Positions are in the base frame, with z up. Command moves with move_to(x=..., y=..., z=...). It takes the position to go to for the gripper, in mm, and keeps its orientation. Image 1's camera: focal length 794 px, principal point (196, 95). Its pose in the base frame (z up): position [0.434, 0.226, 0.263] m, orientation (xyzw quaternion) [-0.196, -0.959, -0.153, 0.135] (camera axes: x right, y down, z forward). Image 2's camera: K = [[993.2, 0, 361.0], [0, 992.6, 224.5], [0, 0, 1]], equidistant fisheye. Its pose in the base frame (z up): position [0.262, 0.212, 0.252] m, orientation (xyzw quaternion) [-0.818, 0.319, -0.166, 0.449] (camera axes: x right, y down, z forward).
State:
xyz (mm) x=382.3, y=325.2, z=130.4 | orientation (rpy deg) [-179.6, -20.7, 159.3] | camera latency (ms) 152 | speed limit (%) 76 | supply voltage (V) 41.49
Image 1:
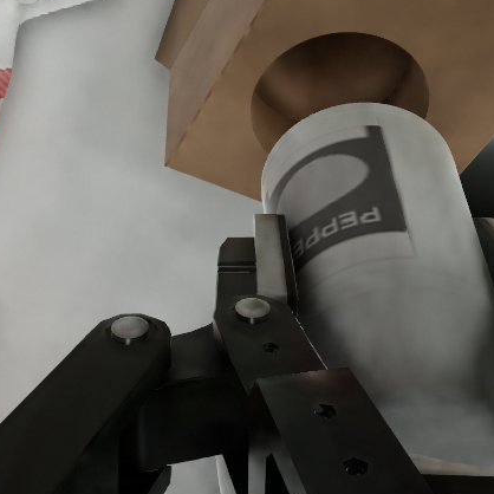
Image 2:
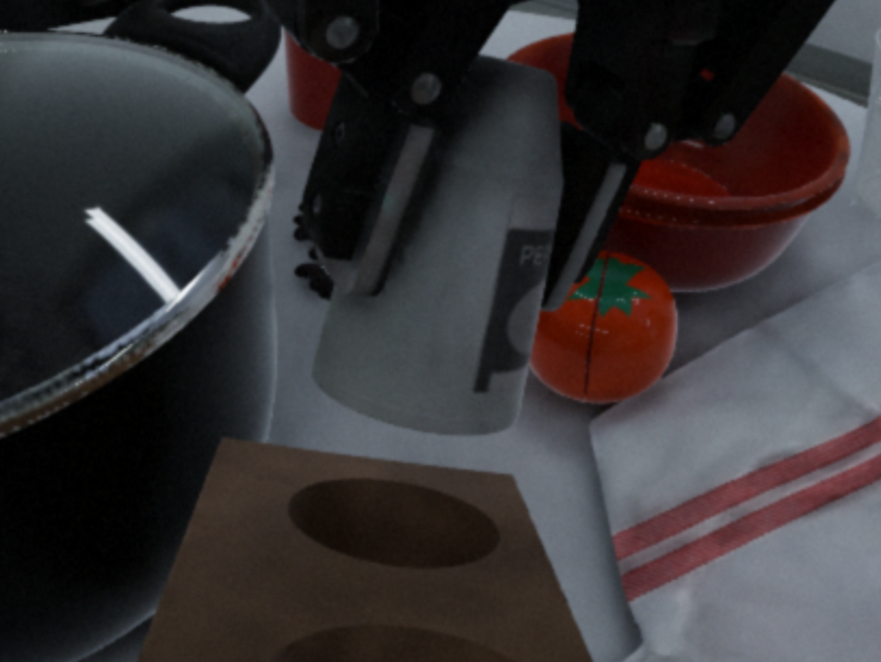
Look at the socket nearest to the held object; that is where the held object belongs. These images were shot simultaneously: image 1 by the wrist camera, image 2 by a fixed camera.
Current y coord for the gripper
325.2

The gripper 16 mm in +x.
move_to(x=398.3, y=325.2, z=130.4)

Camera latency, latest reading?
152 ms
